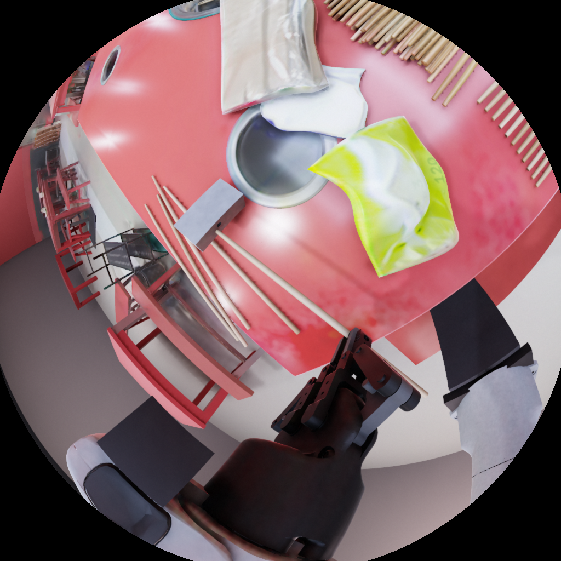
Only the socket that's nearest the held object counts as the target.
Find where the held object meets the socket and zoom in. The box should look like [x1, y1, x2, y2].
[190, 190, 290, 290]
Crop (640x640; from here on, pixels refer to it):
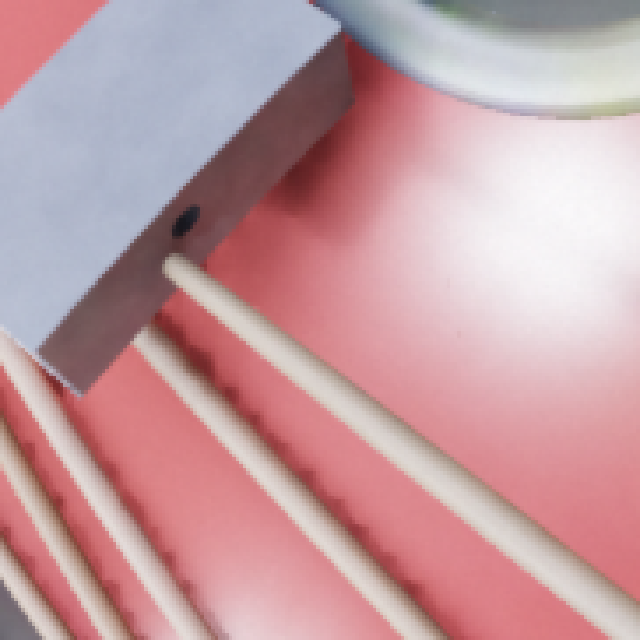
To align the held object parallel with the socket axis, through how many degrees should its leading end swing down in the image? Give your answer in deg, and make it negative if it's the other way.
-1
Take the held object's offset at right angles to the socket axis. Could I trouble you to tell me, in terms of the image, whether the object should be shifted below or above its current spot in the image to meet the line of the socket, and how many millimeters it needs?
Above, 6.7 mm
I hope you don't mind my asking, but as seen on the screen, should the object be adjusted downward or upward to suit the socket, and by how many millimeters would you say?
Upward, 6.7 mm
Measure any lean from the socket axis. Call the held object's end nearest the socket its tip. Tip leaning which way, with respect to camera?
Away from the camera.
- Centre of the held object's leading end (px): (170,261)
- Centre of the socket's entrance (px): (186,221)
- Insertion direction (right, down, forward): [-0.78, -0.63, 0.04]
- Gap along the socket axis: 2.2 mm
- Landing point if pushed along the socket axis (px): (160,254)
